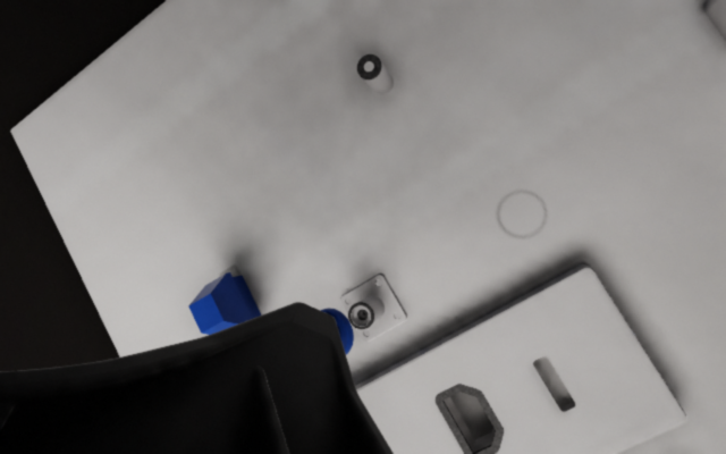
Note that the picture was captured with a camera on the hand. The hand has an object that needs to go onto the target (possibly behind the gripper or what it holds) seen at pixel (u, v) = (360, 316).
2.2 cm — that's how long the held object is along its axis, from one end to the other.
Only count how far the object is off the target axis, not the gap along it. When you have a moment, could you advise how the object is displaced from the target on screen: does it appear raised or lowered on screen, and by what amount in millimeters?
Lowered, 3 mm
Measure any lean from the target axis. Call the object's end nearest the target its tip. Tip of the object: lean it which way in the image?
Left
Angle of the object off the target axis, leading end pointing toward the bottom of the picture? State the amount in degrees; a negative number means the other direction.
-3
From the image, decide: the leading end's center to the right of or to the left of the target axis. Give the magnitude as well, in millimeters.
Left, 5 mm
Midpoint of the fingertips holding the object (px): (296,329)
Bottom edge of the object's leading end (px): (333,358)
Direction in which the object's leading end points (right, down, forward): [0.50, -0.06, 0.86]
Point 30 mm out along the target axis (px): (329,336)
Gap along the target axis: 14 mm
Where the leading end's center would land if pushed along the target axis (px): (346,324)
